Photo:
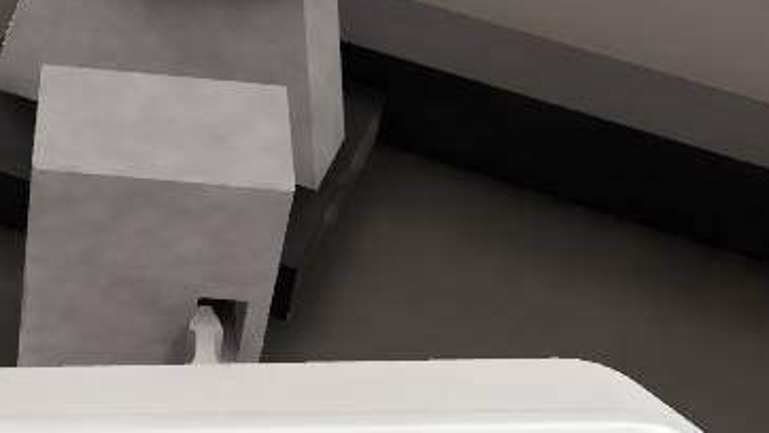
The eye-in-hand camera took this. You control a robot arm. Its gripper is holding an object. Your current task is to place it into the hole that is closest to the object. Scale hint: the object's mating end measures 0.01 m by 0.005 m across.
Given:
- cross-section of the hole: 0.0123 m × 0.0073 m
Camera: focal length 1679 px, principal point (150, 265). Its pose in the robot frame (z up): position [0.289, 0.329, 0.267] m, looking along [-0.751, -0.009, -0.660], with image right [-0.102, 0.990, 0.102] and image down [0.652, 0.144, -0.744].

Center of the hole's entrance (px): (218, 329)
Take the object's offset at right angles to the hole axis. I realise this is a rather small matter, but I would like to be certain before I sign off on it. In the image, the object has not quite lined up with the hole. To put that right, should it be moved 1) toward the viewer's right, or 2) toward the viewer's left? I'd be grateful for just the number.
1
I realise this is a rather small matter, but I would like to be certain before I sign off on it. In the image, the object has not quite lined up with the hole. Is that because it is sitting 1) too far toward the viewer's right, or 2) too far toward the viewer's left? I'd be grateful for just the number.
2
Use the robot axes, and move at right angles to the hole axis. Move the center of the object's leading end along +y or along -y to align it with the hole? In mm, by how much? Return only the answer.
+y, 2.4 mm
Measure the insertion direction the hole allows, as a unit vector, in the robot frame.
[-1.00, -0.09, 0.00]
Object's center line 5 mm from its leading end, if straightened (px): (204, 345)
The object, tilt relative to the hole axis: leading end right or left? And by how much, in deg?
Right, 0.9°
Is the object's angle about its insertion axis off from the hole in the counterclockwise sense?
Yes.
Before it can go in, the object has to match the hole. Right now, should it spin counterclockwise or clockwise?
clockwise
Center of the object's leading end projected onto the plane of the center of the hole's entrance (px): (203, 319)
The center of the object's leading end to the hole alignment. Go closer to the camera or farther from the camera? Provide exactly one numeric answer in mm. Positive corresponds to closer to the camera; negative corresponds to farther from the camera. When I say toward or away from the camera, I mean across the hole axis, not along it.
-2.2
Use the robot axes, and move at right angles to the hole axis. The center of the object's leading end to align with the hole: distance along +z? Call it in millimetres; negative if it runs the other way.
-1.9
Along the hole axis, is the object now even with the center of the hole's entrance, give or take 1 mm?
Yes
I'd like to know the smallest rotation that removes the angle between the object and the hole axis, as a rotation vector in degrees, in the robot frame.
[0, 1, 1]
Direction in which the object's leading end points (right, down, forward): [0.02, -0.65, 0.76]
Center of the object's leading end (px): (203, 322)
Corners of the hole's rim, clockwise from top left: (198, 297), (248, 301), (236, 361), (188, 357)
